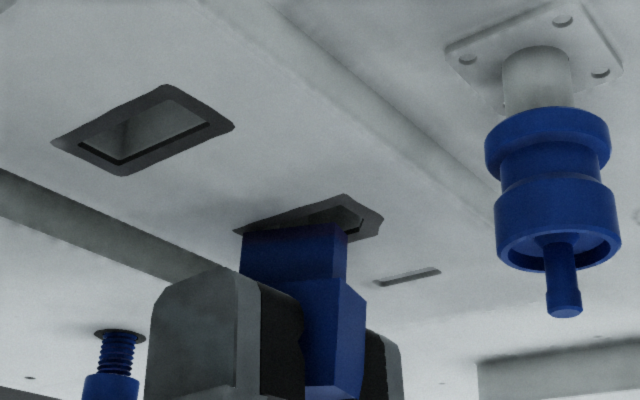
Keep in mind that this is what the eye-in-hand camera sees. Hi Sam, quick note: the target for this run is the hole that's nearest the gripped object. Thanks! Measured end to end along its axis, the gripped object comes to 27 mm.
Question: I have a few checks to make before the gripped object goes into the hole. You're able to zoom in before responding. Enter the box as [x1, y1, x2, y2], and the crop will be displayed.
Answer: [140, 110, 400, 370]
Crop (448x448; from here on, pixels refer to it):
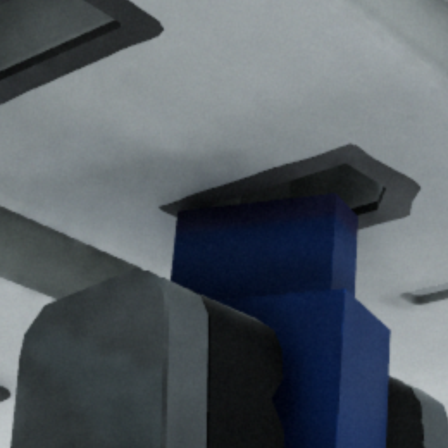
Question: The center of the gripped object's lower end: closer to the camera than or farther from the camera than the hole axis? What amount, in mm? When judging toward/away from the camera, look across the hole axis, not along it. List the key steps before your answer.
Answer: Leading end at [271, 217], hole at [300, 205]
Gap along the axis ≈ 0.6 mm
Pushed straight in, it lands at [271, 212]
Its miss has a component of 8.1 px farther from the camera
Scale that way ≈ 4.23 px/mm
Offset = 8.1 / 4.23 = 1.9 mm
Final answer: farther, 1.9 mm
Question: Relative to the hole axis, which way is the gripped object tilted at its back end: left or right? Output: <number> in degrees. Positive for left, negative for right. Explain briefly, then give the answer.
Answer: Leading end at [271, 217]
10 mm back along its center line: [264, 314]
If it were straight, that would be at [266, 313]
The difference has a component of 2.3 px left
At about 10.52 px/mm, that's 2.3 / 10.52 = 0.2 mm
Its back end leans asin(0.2 / 10) = 1° that way, so its leading end points right
Final answer: 1
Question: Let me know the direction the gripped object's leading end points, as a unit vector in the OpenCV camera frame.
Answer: [0.06, -0.90, 0.43]
